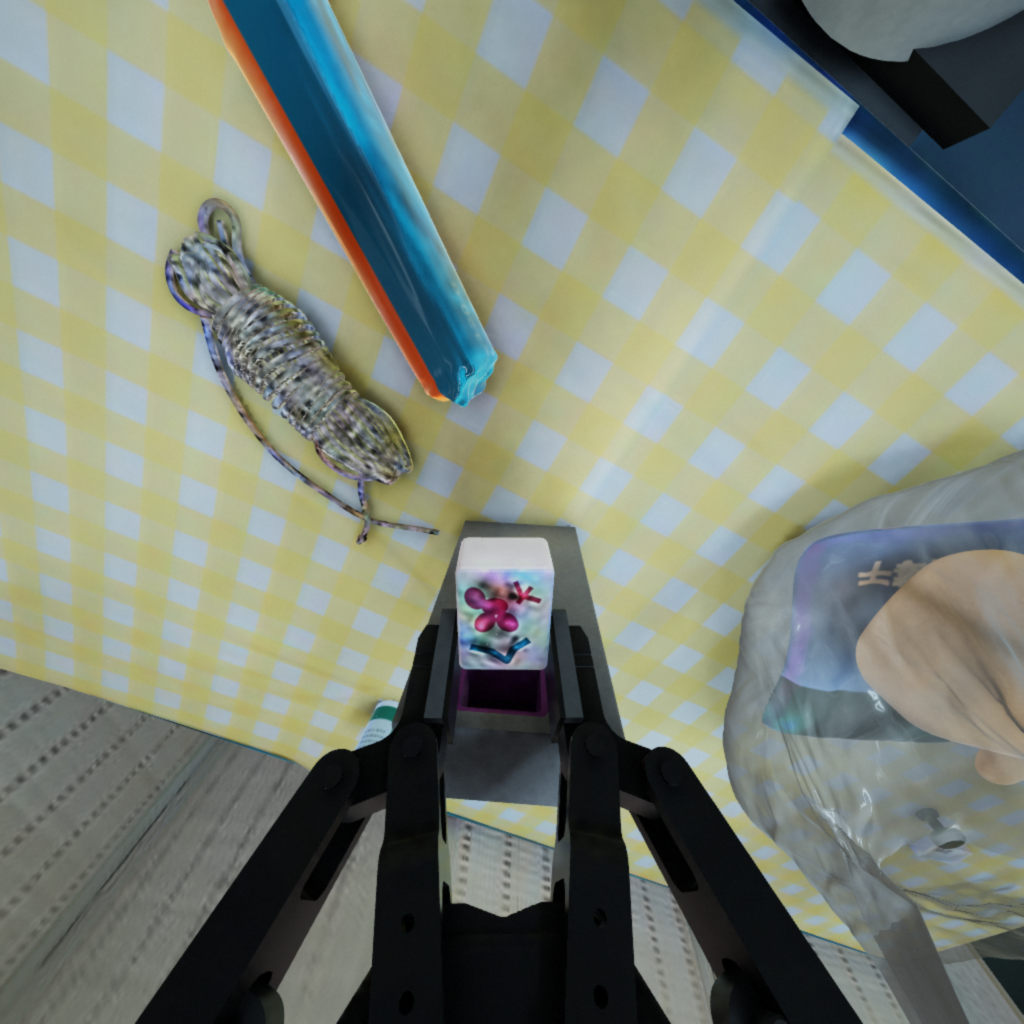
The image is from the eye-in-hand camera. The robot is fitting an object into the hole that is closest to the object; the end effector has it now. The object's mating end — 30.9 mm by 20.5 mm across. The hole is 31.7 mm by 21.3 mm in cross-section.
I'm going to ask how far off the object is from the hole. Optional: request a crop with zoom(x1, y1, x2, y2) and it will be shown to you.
zoom(390, 470, 660, 740)
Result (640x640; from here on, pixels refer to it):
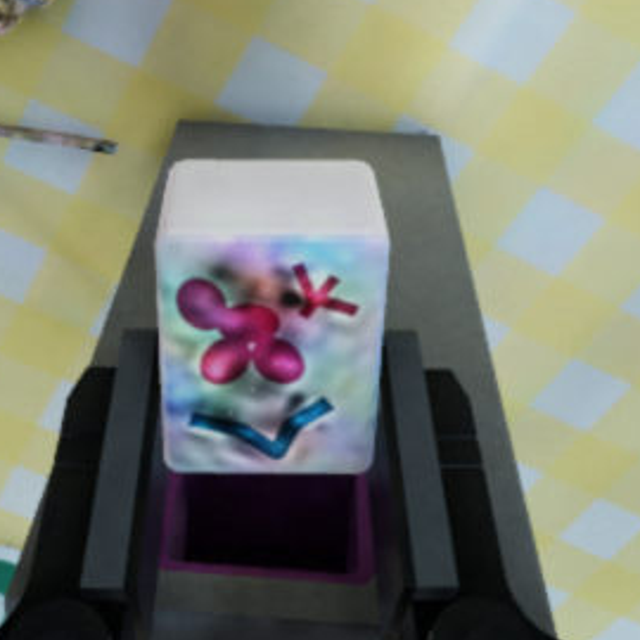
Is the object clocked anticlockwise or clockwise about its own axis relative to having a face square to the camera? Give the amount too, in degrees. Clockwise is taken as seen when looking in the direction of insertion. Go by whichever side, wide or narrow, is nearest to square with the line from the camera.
2 degrees anticlockwise
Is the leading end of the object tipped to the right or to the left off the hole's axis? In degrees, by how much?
0 degrees
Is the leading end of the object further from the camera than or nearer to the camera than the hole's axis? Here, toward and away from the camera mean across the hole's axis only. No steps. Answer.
Nearer
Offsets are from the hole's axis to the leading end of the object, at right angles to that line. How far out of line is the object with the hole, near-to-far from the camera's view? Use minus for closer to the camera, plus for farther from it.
-4 mm
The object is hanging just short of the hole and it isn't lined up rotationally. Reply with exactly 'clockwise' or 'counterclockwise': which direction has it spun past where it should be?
counterclockwise
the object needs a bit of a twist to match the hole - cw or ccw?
cw
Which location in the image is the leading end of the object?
(268, 424)
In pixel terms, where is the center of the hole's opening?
(266, 510)
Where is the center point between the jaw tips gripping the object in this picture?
(269, 395)
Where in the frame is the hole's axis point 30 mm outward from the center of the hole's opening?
(272, 380)
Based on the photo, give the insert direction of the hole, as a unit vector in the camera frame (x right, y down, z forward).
[-0.04, 0.90, 0.44]
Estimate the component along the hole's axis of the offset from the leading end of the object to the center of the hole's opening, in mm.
24
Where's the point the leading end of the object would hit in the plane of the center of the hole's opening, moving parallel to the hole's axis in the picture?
(263, 529)
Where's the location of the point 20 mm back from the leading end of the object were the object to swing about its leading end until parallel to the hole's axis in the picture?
(272, 325)
